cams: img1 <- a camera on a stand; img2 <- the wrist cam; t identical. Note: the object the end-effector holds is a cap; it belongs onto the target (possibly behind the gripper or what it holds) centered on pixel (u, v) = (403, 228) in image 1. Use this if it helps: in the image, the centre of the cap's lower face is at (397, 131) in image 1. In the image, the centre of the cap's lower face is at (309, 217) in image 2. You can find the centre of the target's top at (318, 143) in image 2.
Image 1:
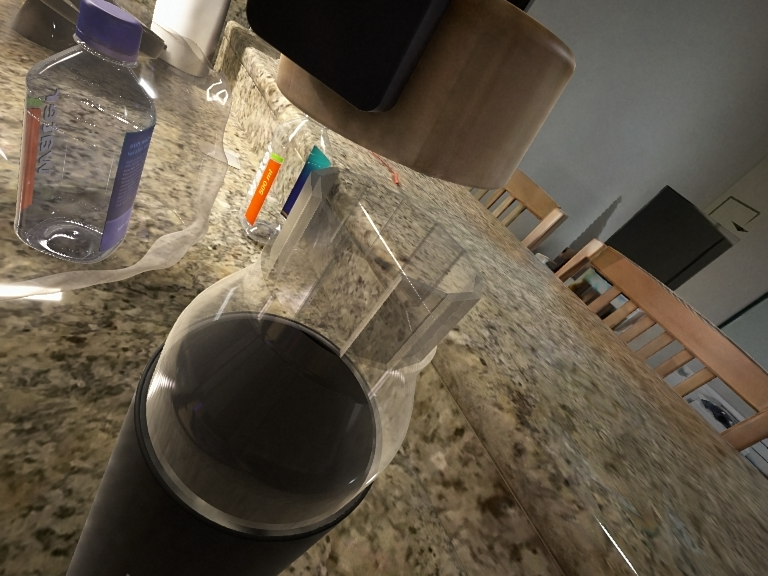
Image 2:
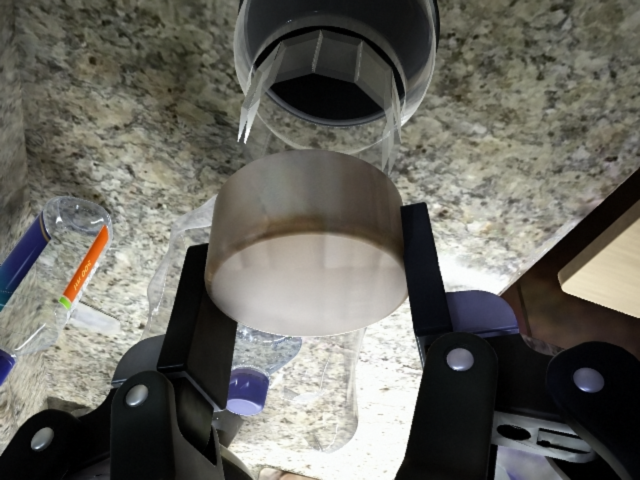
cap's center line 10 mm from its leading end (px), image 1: (417, 80)
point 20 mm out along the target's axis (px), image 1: (463, 143)
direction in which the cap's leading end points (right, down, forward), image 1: [-0.37, 0.76, 0.53]
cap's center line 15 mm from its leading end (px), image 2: (309, 264)
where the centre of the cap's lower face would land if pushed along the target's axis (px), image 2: (314, 184)
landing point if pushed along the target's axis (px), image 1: (362, 188)

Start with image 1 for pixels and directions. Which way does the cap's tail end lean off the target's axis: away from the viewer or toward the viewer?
toward

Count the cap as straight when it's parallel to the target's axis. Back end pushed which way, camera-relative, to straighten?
Away from the camera.

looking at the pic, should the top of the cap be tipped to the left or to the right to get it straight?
right

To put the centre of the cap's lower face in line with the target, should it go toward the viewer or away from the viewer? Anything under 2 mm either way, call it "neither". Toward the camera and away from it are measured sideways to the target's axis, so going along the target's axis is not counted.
toward
